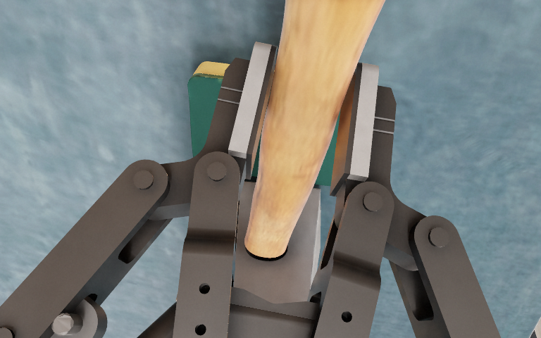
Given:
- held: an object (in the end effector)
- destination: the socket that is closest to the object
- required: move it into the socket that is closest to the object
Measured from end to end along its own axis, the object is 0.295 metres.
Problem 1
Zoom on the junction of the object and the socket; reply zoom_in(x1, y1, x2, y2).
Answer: zoom_in(220, 190, 320, 290)
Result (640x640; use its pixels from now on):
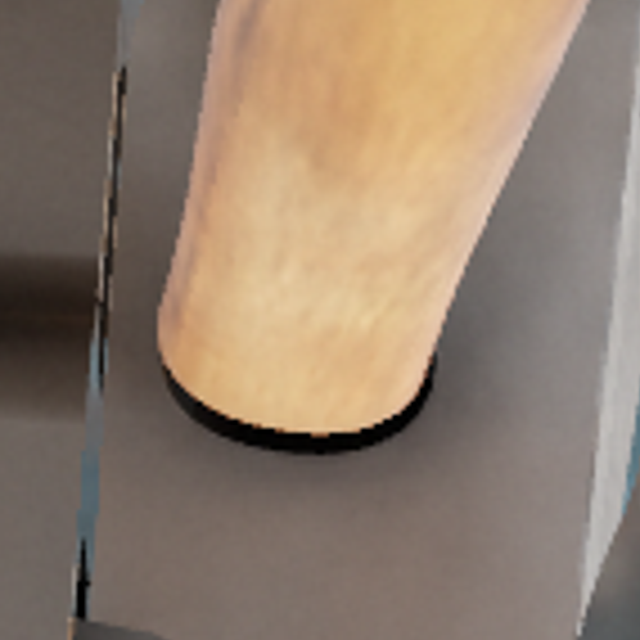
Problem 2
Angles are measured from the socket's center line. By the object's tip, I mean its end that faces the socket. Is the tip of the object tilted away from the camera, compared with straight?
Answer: Yes
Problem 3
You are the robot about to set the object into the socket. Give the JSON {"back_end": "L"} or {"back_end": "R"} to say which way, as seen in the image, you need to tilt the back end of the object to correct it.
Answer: {"back_end": "L"}
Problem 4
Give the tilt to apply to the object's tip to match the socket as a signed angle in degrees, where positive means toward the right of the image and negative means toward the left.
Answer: +8°
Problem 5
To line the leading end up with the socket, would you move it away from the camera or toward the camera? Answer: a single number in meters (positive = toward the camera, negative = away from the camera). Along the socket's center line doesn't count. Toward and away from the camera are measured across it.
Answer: 0.000
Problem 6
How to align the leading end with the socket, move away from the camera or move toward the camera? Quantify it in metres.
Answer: 0.000 m
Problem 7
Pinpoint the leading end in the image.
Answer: (292, 341)
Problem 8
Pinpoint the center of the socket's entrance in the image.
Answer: (297, 355)
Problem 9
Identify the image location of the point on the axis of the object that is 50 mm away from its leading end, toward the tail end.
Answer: (329, 194)
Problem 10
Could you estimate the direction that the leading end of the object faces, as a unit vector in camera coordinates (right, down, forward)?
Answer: [-0.08, 0.41, 0.91]
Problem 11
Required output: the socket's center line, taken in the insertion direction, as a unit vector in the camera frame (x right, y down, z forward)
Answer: [0.08, 0.44, 0.90]
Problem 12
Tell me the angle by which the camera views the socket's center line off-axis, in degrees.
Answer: 18 deg
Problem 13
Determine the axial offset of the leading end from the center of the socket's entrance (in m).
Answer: 0.005 m
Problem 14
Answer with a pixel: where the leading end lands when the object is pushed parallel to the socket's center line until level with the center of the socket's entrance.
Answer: (297, 355)
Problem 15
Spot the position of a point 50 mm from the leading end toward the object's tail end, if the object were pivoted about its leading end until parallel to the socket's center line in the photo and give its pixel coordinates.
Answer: (240, 177)
